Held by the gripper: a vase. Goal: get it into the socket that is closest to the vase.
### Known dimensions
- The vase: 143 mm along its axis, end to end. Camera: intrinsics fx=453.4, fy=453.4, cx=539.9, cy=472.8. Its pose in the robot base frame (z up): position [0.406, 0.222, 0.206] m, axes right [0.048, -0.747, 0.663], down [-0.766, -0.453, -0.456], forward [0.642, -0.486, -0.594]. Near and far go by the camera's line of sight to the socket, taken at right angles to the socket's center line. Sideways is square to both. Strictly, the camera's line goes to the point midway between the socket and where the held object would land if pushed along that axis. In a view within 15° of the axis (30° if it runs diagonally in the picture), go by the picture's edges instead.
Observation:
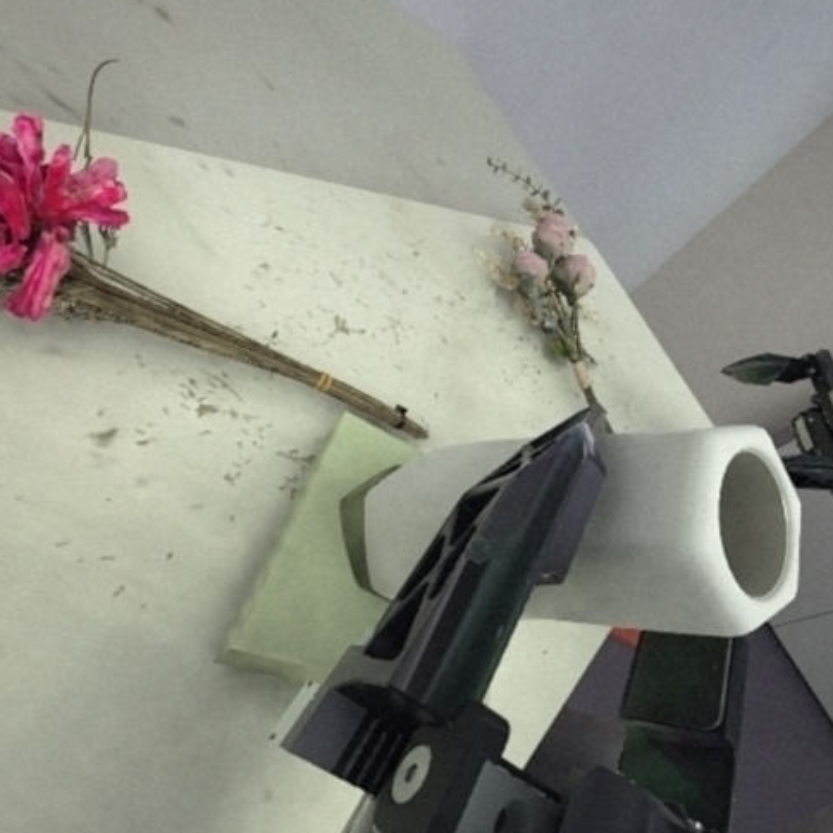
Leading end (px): [441, 532]
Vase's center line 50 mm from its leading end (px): [504, 530]
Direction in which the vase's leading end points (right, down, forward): [-0.62, 0.11, 0.77]
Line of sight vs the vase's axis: 27°
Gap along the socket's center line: 19.8 mm
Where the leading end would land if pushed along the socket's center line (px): [419, 548]
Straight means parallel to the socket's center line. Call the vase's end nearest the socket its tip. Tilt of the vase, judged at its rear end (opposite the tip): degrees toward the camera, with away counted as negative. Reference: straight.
17°
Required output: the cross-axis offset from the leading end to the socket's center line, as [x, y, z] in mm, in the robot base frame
[5.8, 3.2, 0.0]
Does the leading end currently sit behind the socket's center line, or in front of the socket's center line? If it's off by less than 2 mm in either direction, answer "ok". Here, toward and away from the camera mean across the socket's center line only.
In front
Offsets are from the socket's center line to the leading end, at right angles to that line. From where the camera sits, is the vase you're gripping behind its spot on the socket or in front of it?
In front
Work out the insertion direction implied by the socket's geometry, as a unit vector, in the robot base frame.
[0.00, 0.00, -1.00]
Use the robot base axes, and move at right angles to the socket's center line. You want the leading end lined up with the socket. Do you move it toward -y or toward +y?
+y
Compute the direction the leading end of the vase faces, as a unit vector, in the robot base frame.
[0.38, 0.04, -0.92]
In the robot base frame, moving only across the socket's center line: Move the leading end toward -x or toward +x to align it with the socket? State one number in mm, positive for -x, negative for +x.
-5.8
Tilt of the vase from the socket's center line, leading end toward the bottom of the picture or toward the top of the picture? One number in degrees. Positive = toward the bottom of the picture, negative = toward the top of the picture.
-14
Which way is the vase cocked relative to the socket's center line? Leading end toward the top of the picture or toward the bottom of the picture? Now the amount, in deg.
Up, 14°
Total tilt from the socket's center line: 22°
